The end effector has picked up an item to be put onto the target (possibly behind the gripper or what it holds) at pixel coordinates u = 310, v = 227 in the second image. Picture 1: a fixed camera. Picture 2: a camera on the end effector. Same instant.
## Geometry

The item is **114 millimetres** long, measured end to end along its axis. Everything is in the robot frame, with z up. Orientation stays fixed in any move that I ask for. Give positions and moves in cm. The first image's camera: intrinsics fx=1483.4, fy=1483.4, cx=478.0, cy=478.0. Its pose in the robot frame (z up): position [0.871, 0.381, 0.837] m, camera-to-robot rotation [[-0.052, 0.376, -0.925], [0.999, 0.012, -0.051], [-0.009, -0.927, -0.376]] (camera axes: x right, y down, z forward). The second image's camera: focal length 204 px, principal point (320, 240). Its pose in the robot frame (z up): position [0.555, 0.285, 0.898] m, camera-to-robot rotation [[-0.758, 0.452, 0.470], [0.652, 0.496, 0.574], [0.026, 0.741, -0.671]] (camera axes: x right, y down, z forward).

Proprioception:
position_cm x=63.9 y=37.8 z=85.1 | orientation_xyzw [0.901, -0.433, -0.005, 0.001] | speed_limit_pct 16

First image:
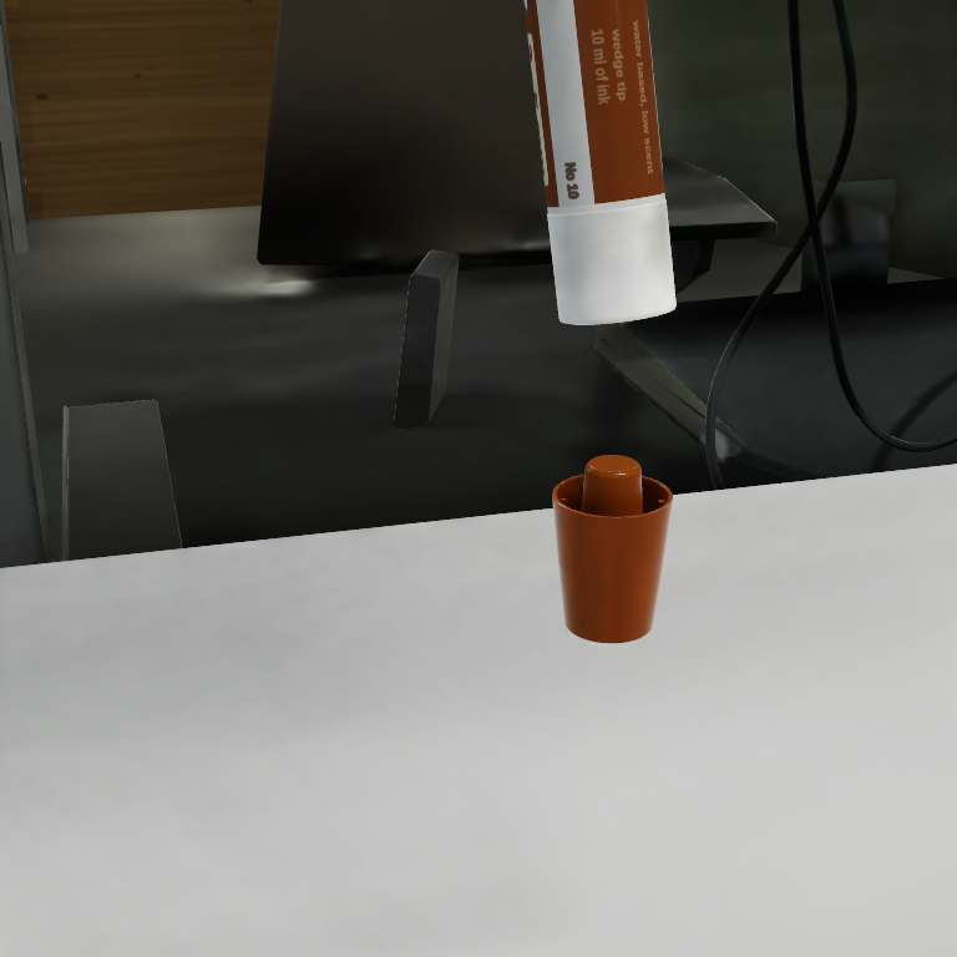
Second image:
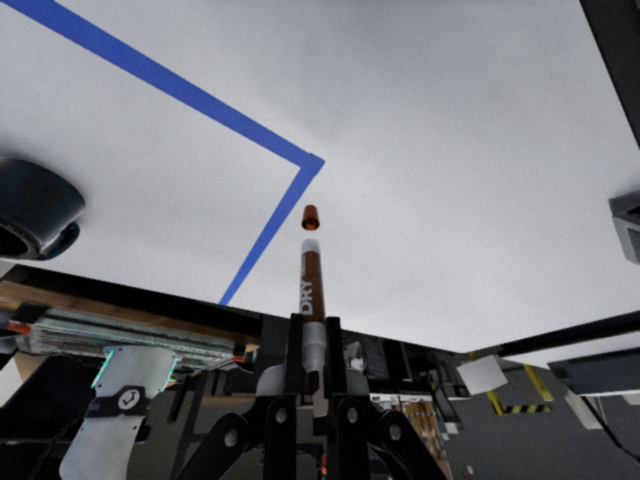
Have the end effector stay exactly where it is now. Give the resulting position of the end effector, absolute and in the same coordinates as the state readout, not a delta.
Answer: x=63.9 y=37.8 z=85.1
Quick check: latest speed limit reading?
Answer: 16%
